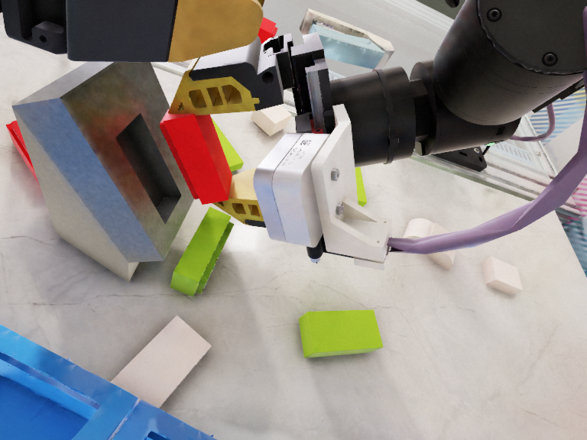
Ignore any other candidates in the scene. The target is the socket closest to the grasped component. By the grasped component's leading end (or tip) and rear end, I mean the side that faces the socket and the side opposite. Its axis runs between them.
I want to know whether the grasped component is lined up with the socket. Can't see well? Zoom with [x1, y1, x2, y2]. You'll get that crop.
[40, 60, 270, 290]
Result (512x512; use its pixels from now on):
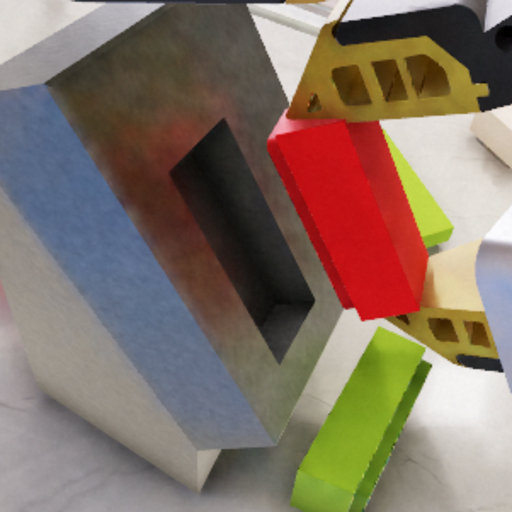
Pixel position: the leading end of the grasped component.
(317, 213)
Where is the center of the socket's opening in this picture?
(252, 246)
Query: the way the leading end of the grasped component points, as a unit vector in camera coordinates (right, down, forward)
[-0.98, 0.17, 0.09]
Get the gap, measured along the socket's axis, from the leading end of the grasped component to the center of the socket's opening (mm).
12.0 mm
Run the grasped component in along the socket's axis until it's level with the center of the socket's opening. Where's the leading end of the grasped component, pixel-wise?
(281, 217)
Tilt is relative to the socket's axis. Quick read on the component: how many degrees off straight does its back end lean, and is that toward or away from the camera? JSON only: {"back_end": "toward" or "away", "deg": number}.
{"back_end": "away", "deg": 7}
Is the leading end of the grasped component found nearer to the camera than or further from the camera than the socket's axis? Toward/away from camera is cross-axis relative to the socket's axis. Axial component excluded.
further
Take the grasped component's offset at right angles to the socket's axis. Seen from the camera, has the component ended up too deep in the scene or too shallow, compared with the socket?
Too deep
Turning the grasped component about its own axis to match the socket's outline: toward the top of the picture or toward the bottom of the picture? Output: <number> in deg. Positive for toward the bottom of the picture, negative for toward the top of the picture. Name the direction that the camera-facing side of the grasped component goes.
0
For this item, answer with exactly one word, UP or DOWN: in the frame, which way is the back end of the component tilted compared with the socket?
UP
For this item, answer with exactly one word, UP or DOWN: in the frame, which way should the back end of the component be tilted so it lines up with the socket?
DOWN
